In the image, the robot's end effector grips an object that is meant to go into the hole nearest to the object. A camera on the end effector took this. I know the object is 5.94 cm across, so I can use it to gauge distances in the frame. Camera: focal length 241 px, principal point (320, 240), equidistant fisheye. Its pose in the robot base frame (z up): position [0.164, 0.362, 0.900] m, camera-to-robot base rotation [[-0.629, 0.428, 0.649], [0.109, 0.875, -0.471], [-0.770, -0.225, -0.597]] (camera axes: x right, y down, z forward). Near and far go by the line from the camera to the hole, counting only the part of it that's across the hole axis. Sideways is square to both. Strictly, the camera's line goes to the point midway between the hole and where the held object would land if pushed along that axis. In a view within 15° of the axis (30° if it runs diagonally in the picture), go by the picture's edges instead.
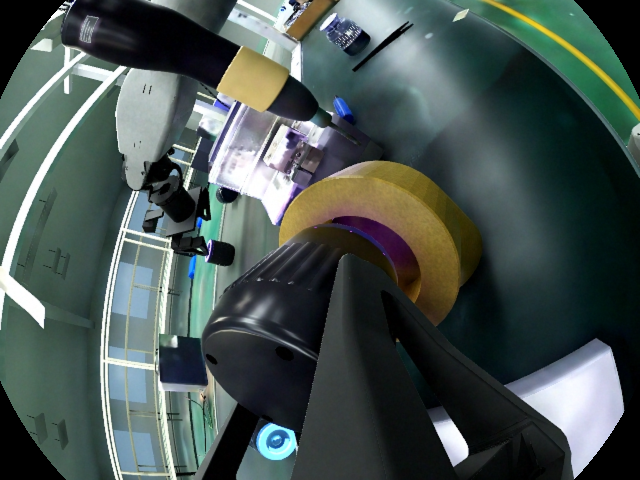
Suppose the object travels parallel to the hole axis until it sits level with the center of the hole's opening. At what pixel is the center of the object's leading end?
(343, 272)
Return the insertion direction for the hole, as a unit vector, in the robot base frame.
[0.00, -0.69, -0.73]
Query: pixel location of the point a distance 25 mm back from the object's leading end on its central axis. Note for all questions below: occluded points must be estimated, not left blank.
(319, 312)
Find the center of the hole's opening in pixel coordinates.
(358, 275)
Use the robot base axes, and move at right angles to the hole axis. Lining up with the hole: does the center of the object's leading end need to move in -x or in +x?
-x
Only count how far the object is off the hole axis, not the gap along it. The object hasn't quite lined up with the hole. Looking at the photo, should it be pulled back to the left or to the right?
It should be pulled back to the right.
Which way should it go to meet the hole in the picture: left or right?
Right
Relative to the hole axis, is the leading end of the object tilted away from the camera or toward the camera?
away
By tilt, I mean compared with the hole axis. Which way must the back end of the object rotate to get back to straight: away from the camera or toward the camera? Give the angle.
Away from the camera, 12°
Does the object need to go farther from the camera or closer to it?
Closer to the camera, by 4.5 mm.
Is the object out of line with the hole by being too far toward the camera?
No
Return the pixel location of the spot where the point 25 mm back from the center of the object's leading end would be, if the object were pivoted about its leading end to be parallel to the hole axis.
(308, 315)
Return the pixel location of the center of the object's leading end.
(336, 281)
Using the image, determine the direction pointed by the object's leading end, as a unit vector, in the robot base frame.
[0.23, -0.69, -0.69]
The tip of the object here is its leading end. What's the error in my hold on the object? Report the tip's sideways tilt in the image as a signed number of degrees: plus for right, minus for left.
-6°
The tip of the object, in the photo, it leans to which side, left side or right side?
left
